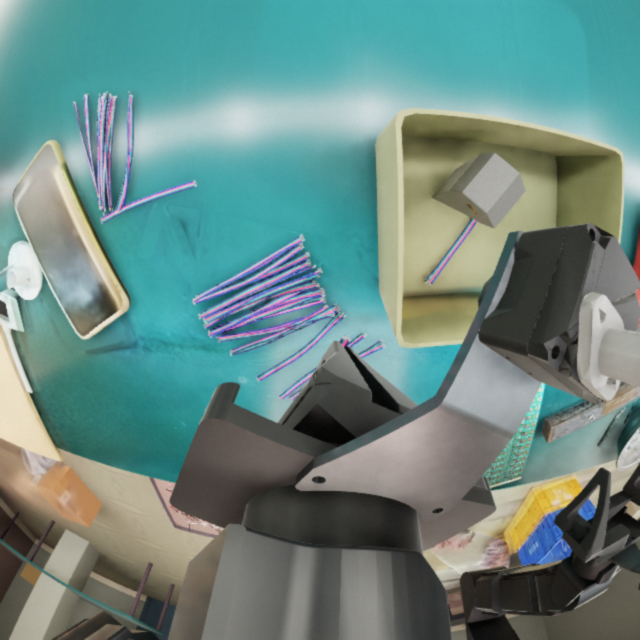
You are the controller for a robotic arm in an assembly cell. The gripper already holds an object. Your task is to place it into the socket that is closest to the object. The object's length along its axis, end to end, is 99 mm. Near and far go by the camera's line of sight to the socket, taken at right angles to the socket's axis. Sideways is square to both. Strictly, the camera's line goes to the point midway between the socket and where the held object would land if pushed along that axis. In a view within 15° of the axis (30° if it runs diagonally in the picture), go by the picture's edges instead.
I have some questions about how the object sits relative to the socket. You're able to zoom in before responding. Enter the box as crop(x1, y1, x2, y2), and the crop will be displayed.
crop(260, 130, 510, 380)
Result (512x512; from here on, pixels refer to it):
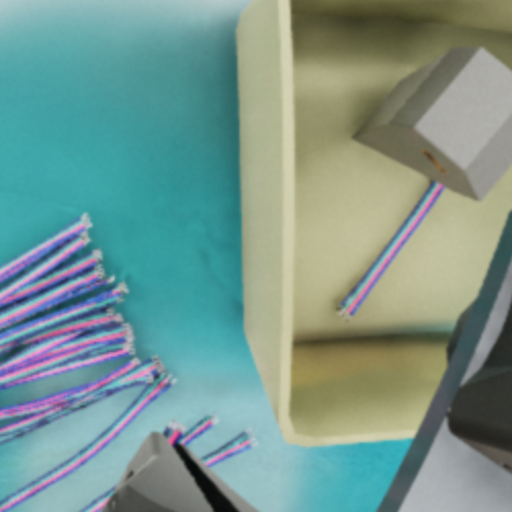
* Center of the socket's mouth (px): [434, 161]
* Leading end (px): [179, 423]
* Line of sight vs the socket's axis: 76.9 degrees
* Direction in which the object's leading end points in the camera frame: [0.50, -0.84, -0.21]
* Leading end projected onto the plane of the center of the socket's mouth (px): [423, 147]

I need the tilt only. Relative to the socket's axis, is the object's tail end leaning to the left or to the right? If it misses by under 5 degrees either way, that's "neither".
Right

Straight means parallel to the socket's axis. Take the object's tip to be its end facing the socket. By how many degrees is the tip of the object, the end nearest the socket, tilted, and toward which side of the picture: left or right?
10.3° to the left

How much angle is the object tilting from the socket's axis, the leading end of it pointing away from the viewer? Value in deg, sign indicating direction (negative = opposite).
7.2

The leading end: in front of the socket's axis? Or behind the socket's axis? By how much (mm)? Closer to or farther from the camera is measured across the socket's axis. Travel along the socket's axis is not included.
Unclear from this view: somewhere between 11.0 mm in front and 0.0 mm. A closer look or another angle would help.
